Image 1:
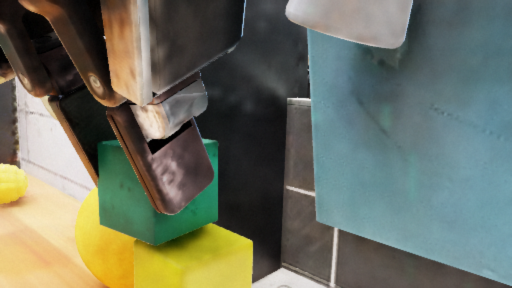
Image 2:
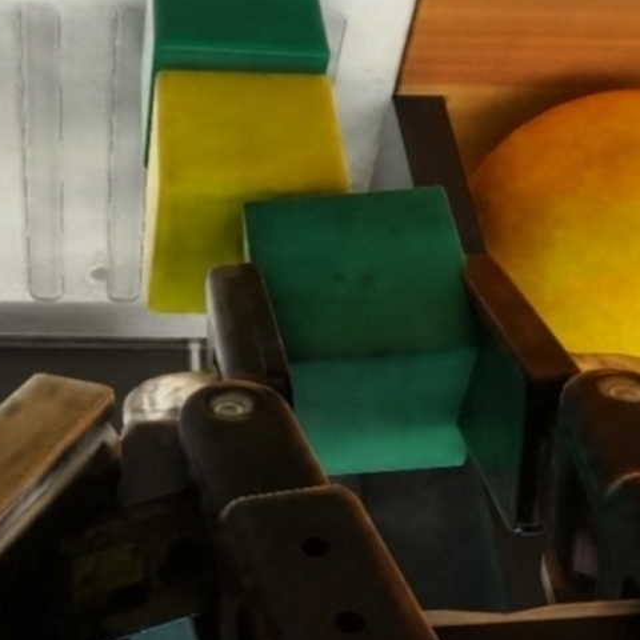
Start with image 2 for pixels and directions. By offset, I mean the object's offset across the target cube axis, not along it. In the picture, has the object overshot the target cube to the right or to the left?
It has overshot to the right.
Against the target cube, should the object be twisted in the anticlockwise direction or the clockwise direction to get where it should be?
clockwise
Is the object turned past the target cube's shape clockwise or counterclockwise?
counterclockwise
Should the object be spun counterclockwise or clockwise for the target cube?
Clockwise
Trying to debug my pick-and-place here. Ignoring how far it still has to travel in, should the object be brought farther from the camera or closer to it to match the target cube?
Farther
